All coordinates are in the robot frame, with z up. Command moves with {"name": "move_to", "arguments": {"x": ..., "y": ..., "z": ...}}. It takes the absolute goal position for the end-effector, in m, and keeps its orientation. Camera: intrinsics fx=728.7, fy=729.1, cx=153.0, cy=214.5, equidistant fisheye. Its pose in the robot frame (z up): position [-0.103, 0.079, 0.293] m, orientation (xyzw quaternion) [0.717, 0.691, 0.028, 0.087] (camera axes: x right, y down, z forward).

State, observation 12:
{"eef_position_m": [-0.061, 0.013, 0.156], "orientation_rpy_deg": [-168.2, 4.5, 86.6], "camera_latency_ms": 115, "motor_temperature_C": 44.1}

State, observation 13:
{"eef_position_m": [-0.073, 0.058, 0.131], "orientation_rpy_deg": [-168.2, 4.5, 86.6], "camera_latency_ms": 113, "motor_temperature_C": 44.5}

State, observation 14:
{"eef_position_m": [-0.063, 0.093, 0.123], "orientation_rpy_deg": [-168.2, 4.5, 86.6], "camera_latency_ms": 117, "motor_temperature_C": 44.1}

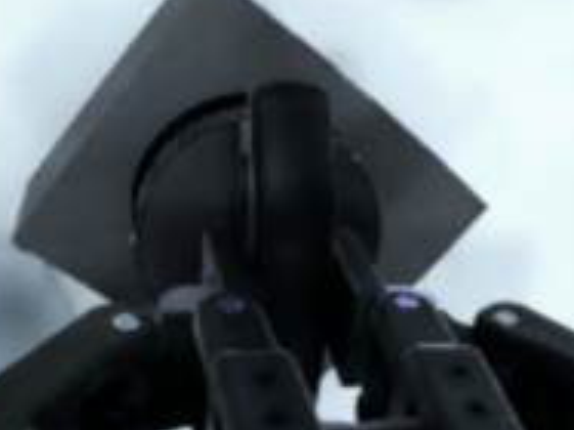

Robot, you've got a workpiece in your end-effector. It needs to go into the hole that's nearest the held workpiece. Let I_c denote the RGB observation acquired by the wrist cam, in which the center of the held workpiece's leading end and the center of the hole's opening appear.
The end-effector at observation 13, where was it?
[-0.073, 0.058, 0.131]
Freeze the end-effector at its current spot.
{"name": "move_to", "arguments": {"x": -0.063, "y": 0.093, "z": 0.123}}
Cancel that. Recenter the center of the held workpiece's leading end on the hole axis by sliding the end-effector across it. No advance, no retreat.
{"name": "move_to", "arguments": {"x": -0.062, "y": 0.093, "z": 0.123}}
